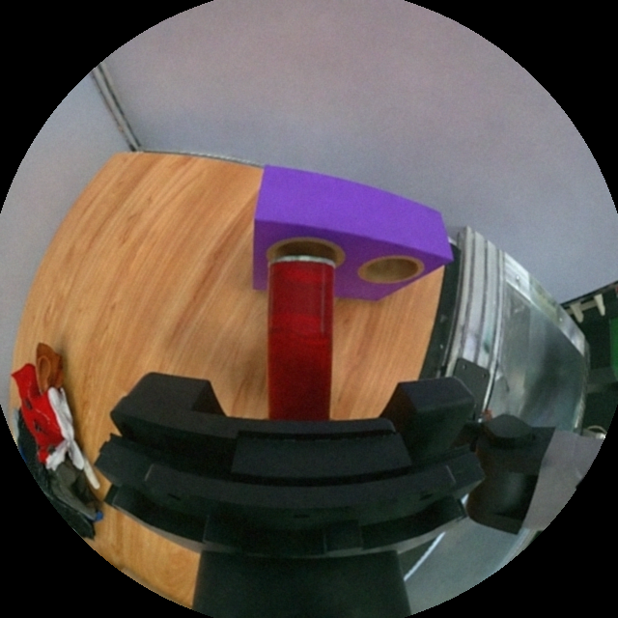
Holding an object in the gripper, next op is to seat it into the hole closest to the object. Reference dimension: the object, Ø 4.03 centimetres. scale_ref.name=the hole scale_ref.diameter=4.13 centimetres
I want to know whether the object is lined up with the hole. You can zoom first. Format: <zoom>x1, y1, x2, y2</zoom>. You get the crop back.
<zoom>80, 170, 410, 500</zoom>
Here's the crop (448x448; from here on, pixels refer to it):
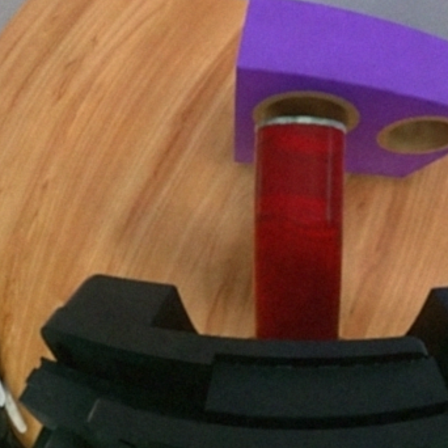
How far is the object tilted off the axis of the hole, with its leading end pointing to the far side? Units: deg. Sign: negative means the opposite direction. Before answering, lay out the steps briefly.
If it were straight, the object would be seen about 64° from end-on
It's seen about 77° from end-on
Its tail end leans 77 - 64 = 13° to the far side, so its leading end points to the near side
Answer: -13
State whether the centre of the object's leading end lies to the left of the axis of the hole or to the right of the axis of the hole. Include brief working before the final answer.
Leading end at (300, 127), hole at (305, 119)
Gap along the axis ≈ 6.7 mm
Pushed straight in, it lands at (301, 114)
Its miss has a component of 5.0 px left
Scale that way ≈ 2.17 px/mm
Offset = 5.0 / 2.17 = 2.3 mm
Answer: left
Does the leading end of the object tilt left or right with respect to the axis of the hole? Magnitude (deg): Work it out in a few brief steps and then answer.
Leading end at (300, 127)
50 mm back along its center line: (298, 240)
If it were straight, that would be at (297, 241)
The difference has a component of 0.6 px right
At about 2.38 px/mm, that's 0.6 / 2.38 = 0.3 mm
Its tail end leans asin(0.3 / 50) = 0° that way
Answer: 0°
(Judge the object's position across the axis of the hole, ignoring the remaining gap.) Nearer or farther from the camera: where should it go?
farther
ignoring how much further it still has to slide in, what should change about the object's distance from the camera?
make it farther
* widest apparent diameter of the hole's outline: 88 px
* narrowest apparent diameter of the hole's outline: 40 px
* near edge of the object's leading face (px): (300, 116)
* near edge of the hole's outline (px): (307, 96)
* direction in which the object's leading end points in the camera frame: [0.02, -1.00, 0.02]
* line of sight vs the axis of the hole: 63°
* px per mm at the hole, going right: 2.1
